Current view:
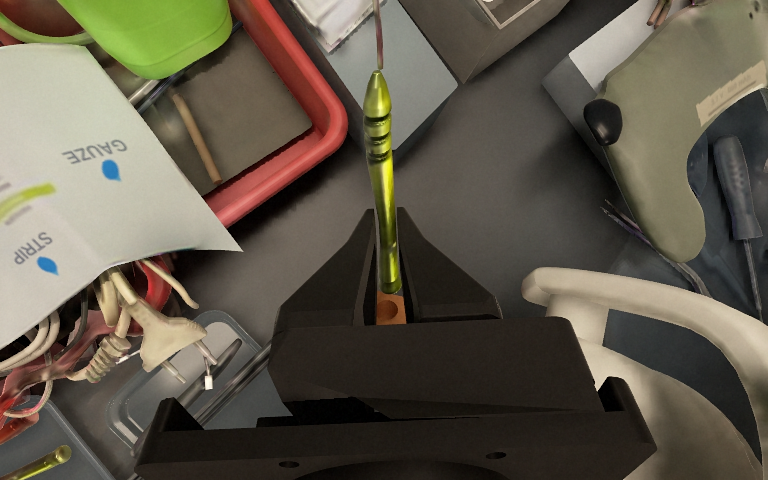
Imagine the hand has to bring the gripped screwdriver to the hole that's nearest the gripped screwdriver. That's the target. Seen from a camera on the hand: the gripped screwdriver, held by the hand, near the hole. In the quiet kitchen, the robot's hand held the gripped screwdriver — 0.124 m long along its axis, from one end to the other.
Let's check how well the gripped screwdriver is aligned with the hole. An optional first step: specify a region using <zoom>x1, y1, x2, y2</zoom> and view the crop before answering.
<zoom>320, 210, 450, 340</zoom>
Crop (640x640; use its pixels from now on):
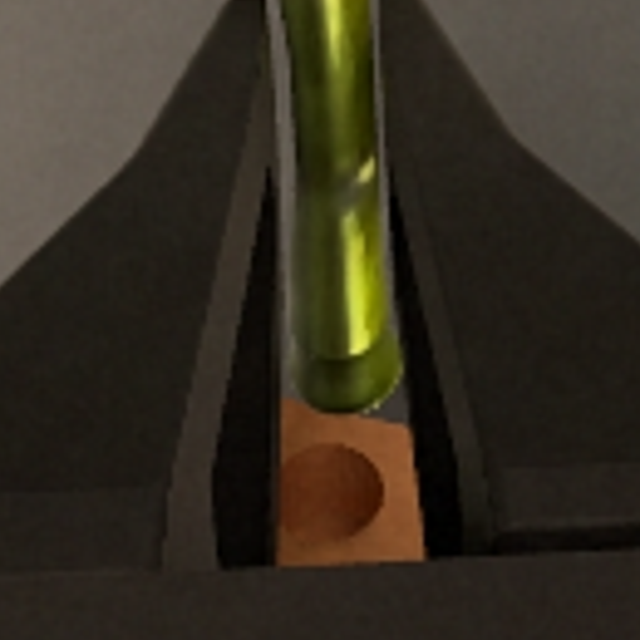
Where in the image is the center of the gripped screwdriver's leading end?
(345, 377)
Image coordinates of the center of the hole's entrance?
(326, 492)
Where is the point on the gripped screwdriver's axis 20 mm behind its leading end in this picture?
(332, 229)
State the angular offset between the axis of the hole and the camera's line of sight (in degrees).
33°
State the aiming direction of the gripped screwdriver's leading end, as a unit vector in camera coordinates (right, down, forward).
[0.06, 0.73, 0.68]
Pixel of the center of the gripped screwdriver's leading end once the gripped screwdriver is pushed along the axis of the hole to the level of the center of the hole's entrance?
(354, 504)
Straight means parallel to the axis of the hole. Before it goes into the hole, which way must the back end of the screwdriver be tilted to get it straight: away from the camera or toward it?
The back end must be tilted 4° toward the camera.
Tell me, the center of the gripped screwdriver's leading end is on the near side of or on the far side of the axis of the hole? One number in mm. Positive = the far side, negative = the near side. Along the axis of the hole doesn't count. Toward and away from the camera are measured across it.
-2
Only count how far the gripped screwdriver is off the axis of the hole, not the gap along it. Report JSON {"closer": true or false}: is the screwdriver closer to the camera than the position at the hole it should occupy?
{"closer": true}
